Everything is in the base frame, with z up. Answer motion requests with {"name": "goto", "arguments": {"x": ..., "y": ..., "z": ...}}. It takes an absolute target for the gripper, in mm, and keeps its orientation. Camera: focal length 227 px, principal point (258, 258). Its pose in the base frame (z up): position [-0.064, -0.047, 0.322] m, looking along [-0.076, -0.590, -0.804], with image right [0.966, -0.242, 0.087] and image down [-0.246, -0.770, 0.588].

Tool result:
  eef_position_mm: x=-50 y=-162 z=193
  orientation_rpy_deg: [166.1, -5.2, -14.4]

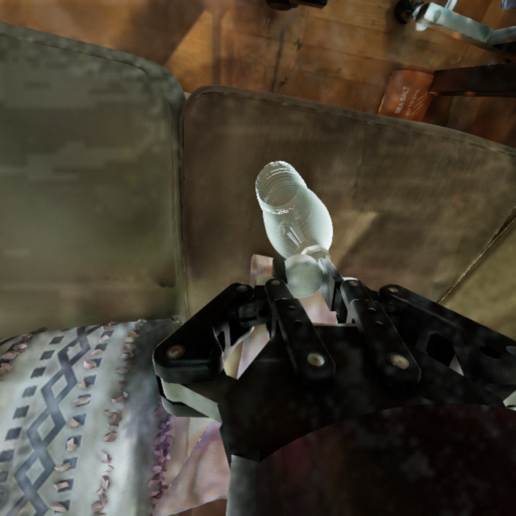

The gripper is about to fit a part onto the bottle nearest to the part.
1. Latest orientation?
[166.1, -5.2, -14.4]
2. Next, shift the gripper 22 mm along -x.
{"name": "goto", "arguments": {"x": -72, "y": -162, "z": 193}}
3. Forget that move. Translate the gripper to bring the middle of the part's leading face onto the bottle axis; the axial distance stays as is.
{"name": "goto", "arguments": {"x": -35, "y": -165, "z": 193}}
